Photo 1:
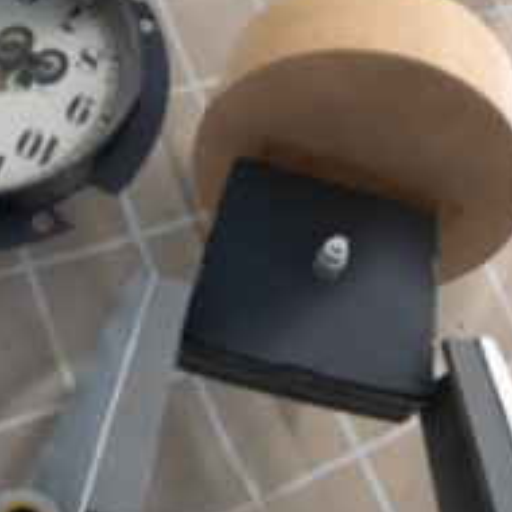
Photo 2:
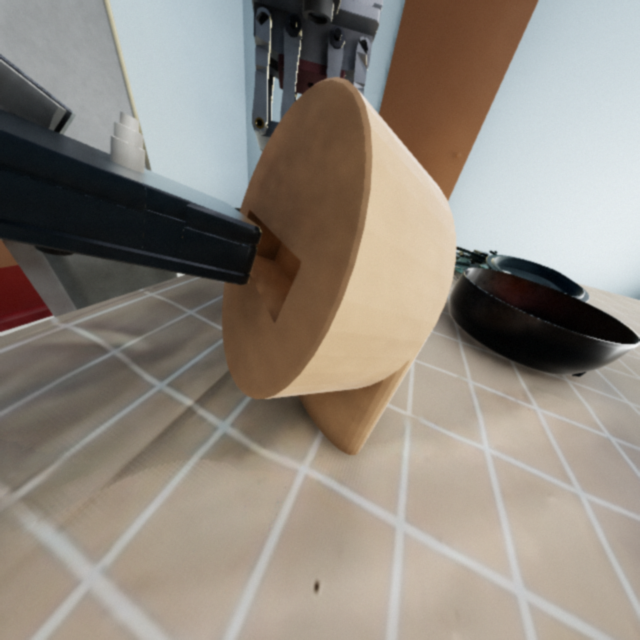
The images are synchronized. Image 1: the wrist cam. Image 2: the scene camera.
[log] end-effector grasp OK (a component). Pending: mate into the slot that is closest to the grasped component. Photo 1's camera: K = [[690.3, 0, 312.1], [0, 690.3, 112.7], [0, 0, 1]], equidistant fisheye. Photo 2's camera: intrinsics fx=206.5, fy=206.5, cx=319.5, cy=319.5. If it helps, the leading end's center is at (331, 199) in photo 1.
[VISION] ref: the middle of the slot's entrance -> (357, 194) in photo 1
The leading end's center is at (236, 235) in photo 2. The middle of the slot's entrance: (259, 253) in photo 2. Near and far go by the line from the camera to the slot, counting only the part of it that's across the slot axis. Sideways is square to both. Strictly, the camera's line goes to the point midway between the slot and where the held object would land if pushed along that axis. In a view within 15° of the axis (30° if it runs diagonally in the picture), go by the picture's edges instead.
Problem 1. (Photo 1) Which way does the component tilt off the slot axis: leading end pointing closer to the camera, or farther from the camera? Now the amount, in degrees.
1.8° closer
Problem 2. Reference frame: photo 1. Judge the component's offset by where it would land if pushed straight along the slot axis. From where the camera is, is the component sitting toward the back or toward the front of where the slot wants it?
front
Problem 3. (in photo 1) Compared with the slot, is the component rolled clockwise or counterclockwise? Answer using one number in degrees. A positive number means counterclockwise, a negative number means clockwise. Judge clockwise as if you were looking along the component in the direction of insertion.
4.2
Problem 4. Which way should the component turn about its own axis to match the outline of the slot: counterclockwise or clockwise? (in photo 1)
Clockwise
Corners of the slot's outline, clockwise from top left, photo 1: (267, 135), (467, 208), (438, 245), (248, 178)
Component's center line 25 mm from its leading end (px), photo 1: (319, 275)
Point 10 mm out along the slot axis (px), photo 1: (354, 220)
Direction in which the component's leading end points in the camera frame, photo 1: [0.14, -0.65, 0.75]
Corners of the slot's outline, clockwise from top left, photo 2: (249, 209), (301, 262), (274, 324), (237, 248)
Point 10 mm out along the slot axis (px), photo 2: (228, 242)
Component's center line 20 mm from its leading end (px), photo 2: (164, 211)
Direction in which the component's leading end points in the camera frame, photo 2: [0.79, 0.09, 0.61]
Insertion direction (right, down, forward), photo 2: [0.78, 0.13, 0.61]
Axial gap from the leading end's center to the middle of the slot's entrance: 6.9 mm
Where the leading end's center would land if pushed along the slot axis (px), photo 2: (255, 242)
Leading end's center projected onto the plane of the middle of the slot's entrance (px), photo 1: (334, 181)
